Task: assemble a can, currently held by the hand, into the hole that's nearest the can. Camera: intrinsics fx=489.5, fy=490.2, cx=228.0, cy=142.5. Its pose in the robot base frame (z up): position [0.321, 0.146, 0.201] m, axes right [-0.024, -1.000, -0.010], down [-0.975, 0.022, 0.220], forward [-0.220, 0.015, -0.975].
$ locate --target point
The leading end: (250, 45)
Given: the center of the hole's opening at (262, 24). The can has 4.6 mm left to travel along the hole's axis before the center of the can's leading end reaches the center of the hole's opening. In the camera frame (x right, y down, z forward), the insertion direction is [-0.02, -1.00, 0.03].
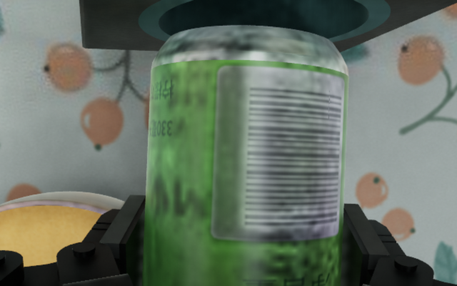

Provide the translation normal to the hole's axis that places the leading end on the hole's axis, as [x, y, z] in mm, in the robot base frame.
[1.3, -3.3, 5.2]
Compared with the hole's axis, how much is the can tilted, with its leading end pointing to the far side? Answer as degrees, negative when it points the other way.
-0.9
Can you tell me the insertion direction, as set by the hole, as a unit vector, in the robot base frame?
[0.97, 0.00, -0.24]
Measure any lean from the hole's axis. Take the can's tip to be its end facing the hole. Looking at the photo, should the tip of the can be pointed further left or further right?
It should be pointed further left.
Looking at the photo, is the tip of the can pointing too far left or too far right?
It's pointing too far right.
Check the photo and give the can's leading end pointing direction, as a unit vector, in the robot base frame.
[0.97, -0.06, -0.23]
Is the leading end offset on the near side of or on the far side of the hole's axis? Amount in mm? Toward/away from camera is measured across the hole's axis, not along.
Far side, 5 mm
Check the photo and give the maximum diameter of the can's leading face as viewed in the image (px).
172 px
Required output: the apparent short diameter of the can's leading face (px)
36 px
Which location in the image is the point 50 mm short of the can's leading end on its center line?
(243, 214)
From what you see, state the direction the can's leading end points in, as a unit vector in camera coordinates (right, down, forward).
[0.04, -1.00, 0.01]
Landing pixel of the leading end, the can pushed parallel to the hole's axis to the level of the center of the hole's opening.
(250, 29)
